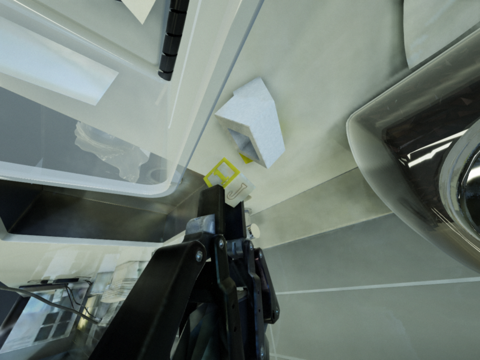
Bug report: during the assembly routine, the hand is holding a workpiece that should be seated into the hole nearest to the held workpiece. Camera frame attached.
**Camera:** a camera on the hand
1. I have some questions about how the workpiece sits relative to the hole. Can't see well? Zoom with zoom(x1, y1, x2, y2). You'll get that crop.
zoom(180, 100, 310, 230)
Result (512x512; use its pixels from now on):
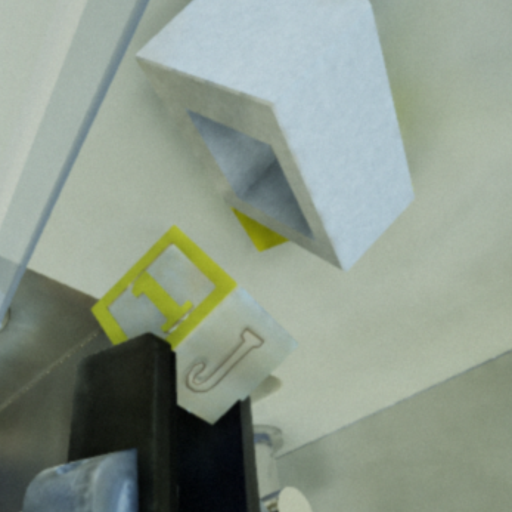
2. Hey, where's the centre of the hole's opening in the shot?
(251, 176)
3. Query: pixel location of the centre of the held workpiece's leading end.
(237, 284)
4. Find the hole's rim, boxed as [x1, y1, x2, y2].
[184, 107, 316, 242]
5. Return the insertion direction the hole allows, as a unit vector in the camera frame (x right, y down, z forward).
[0.68, -0.72, 0.12]
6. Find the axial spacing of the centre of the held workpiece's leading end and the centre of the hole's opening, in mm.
25.5 mm
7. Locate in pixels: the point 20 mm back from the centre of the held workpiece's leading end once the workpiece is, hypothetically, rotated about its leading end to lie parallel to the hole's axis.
(180, 345)
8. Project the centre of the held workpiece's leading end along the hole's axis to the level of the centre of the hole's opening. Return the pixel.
(308, 211)
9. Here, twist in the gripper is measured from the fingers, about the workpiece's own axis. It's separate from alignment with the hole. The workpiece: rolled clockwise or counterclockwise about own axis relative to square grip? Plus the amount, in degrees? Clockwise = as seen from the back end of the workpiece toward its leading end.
counterclockwise, 3°
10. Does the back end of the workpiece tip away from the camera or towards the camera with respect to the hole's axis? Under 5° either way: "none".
away
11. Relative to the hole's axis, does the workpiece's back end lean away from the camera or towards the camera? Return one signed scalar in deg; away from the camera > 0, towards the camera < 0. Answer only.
9
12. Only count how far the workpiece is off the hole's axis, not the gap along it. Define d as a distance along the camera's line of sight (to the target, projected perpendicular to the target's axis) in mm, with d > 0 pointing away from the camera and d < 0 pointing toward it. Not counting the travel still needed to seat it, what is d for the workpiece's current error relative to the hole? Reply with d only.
-12.1
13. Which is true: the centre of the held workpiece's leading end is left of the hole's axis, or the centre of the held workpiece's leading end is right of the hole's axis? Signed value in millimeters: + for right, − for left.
16.6
